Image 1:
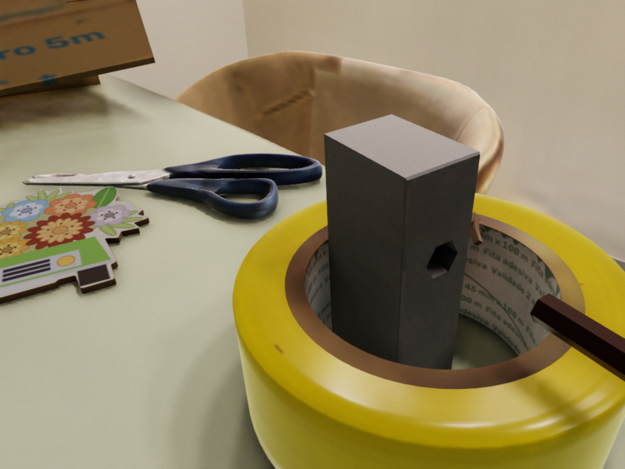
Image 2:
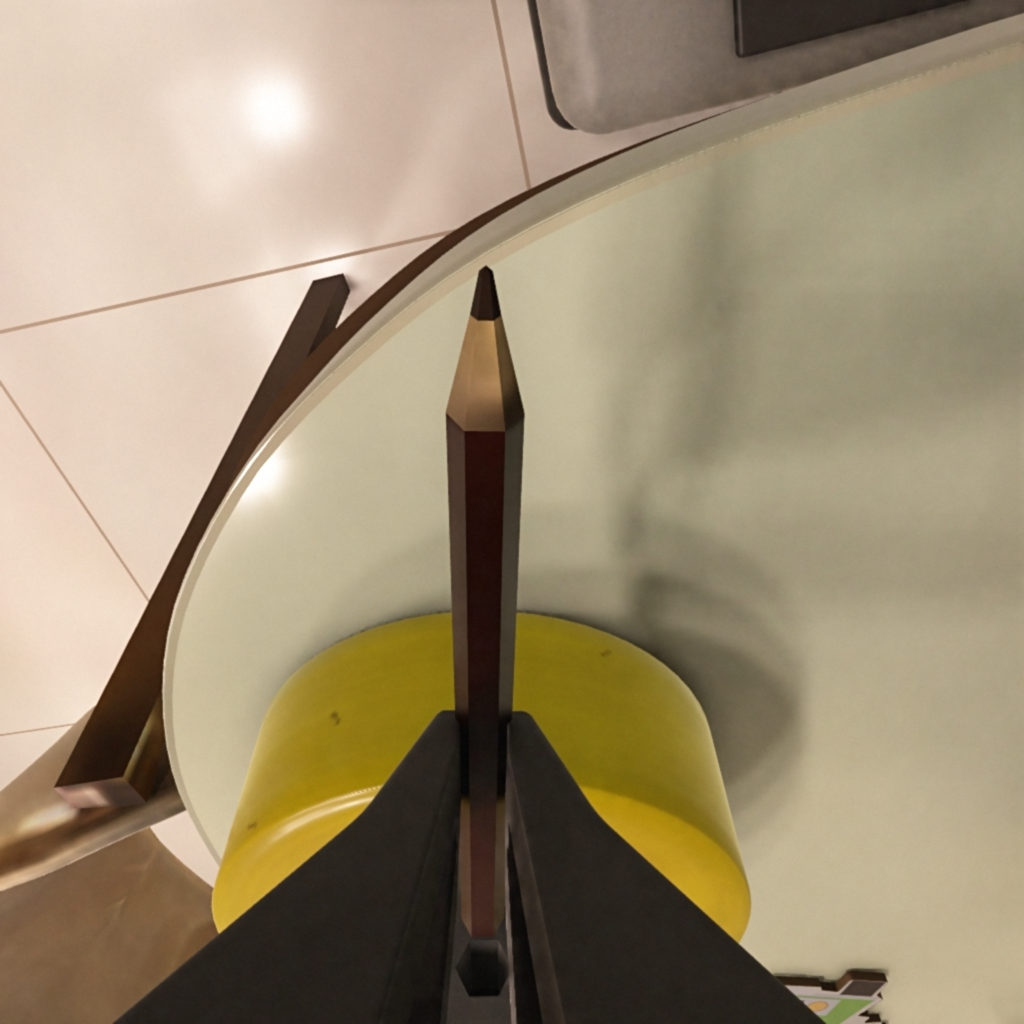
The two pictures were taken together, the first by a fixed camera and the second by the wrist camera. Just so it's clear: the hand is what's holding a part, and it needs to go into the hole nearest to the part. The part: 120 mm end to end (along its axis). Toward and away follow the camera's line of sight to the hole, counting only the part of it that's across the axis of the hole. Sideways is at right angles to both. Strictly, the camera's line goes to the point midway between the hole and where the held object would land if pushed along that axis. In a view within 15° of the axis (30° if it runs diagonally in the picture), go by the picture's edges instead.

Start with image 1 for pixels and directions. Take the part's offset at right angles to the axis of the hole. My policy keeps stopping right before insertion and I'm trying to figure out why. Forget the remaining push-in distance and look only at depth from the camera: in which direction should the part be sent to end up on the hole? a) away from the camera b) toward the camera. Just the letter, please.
a
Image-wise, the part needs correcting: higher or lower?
Lower
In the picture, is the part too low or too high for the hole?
It's too high in the picture.
